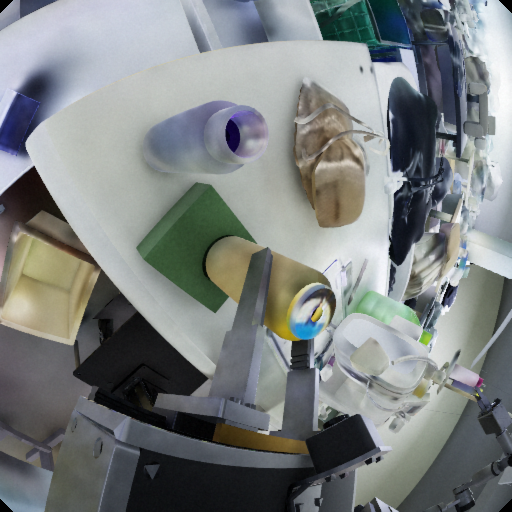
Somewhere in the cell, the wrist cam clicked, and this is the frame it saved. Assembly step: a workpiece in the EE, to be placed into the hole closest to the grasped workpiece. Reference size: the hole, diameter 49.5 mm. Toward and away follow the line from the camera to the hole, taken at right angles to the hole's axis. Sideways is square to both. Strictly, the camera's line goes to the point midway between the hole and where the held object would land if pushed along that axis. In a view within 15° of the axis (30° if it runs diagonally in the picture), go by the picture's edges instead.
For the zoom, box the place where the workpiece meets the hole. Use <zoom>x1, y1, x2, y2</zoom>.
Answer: <zoom>170, 160, 410, 400</zoom>
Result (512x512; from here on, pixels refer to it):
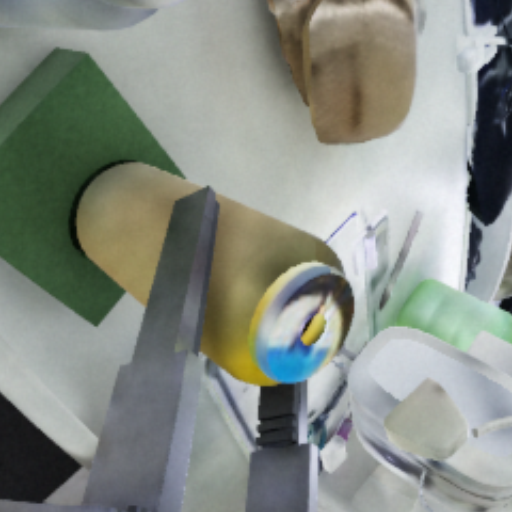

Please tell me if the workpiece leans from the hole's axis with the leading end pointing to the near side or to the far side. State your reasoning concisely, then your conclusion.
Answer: Leading end at [126, 216]
50 mm back along its center line: [184, 252]
If it were straight, that would be at [199, 262]
The difference has a component of 16.2 px to the near side
At about 1.88 px/mm, that's 16.2 / 1.88 = 8.6 mm
Its tail end leans asin(8.6 / 50) = 10° that way, so its leading end points to the far side
Answer: far side

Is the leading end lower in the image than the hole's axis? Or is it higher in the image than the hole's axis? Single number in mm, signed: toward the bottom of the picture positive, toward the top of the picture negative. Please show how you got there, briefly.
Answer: Leading end at [126, 216], hole at [119, 214]
Gap along the axis ≈ 4.9 mm
Pushed straight in, it lands at [120, 212]
Its miss has a component of 2.1 px toward the top of the picture
Scale that way ≈ 2.27 px/mm
Offset = 2.1 / 2.27 = 0.9 mm
Answer: -0.9

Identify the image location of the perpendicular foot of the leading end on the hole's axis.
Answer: [124, 217]
